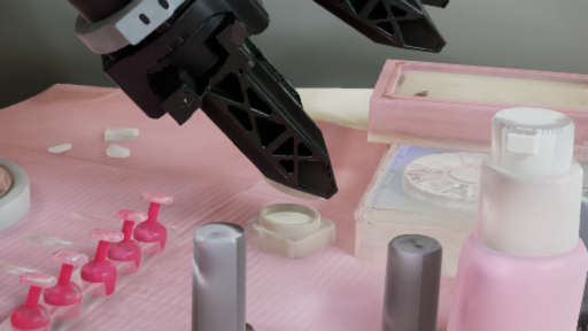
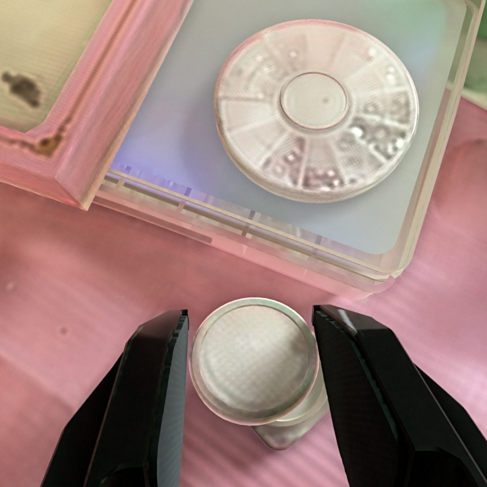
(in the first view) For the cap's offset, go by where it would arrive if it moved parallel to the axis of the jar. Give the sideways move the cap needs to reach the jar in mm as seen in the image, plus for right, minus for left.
-2.2 mm
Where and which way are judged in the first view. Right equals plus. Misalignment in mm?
2.2 mm
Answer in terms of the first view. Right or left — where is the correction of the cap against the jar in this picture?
Left
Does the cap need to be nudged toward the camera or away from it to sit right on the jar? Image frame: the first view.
Toward it
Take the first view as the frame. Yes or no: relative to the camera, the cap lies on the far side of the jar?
Yes
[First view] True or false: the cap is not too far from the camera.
False
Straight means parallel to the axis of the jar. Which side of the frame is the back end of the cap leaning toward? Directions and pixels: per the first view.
Right
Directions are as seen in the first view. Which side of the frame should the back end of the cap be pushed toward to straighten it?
Left
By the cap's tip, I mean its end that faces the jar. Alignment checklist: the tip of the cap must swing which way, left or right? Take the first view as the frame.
right
